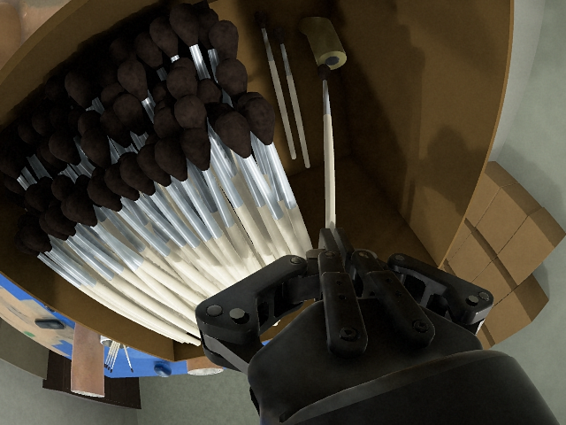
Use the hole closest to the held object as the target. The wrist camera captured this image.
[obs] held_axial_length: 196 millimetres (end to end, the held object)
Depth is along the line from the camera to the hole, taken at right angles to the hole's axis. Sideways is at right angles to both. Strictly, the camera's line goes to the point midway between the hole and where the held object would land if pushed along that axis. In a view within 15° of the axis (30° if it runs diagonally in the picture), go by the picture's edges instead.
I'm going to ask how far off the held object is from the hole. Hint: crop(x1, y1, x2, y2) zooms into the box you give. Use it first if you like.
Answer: crop(280, 30, 380, 130)
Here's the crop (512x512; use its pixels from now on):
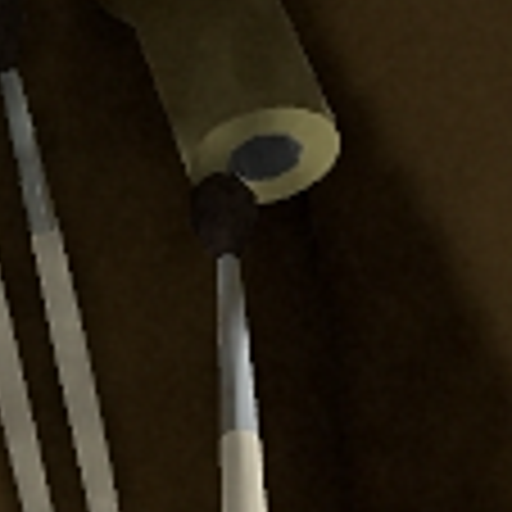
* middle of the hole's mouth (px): [265, 157]
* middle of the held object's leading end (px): [221, 183]
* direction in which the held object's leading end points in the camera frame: [0.03, -0.98, 0.19]
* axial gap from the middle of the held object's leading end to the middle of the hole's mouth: 4 mm
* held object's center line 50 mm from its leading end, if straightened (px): [298, 413]
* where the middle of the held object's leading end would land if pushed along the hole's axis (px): [215, 168]

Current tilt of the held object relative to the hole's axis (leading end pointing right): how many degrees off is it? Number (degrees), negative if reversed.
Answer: 10

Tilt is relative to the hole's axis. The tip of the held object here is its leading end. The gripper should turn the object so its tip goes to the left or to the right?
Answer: So the tip goes to the left.

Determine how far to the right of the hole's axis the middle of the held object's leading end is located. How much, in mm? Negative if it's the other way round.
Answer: -9

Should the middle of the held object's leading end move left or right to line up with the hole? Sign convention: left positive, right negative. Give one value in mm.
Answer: -9

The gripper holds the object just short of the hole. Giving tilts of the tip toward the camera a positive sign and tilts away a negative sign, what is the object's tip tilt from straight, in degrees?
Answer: -10°

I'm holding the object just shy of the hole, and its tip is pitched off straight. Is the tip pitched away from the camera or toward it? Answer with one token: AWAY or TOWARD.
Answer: AWAY
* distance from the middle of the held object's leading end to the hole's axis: 9 mm
